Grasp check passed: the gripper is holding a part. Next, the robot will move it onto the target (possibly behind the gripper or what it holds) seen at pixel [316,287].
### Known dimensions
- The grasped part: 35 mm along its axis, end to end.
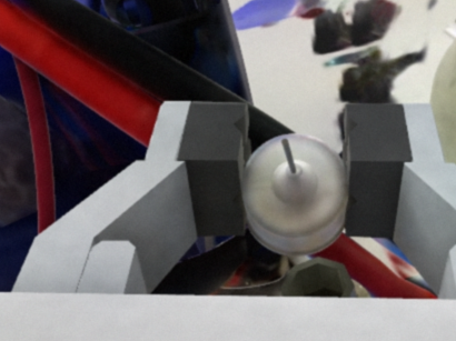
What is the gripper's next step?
Tilt the part's top 2° left and 29° farther from the camera, pivoting on its leading end. Shift the part 9.0 mm closer to the camera. Then guide it straight on.
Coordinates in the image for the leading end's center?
[296, 201]
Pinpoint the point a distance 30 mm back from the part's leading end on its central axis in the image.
[292, 148]
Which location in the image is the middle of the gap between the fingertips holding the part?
[296, 126]
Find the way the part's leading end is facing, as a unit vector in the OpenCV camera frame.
[0.03, 0.35, 0.94]
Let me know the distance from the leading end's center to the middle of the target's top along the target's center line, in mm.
14.0 mm
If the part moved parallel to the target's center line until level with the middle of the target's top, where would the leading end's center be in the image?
[309, 249]
